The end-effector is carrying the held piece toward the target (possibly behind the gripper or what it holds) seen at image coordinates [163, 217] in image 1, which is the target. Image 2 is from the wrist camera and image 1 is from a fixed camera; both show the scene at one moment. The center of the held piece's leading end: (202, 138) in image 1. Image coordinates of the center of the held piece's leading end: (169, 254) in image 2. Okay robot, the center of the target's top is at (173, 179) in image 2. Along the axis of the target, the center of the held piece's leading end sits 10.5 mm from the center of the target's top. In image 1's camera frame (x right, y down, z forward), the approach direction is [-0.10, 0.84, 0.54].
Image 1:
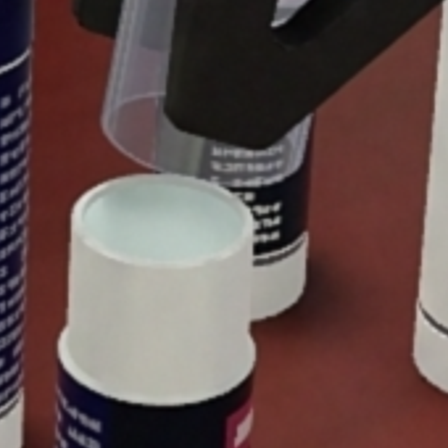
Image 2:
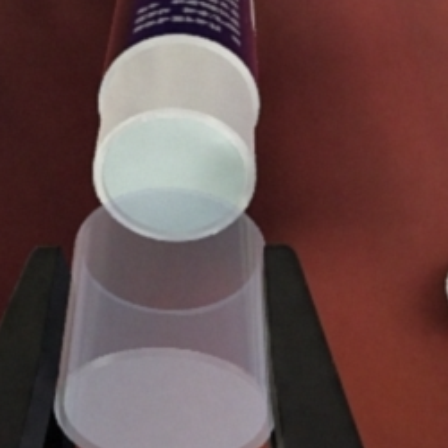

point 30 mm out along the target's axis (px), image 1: (173, 2)
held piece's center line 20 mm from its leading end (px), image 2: (165, 384)
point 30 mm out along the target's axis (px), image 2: (163, 333)
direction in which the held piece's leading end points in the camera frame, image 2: [0.07, -0.66, 0.75]
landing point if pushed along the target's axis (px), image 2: (172, 206)
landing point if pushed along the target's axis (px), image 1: (198, 212)

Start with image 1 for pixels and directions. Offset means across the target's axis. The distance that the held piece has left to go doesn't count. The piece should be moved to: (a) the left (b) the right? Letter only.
a

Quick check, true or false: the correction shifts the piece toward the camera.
True

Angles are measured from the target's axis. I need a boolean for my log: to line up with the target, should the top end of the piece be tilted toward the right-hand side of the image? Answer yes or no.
no

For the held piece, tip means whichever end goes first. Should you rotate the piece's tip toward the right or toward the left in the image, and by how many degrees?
Toward the right, 7.6°

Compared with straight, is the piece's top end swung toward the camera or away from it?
The top end is swung away from the camera.

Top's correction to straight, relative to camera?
4.4° toward the camera.

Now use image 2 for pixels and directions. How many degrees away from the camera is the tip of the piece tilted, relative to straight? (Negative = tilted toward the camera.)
-8.7°
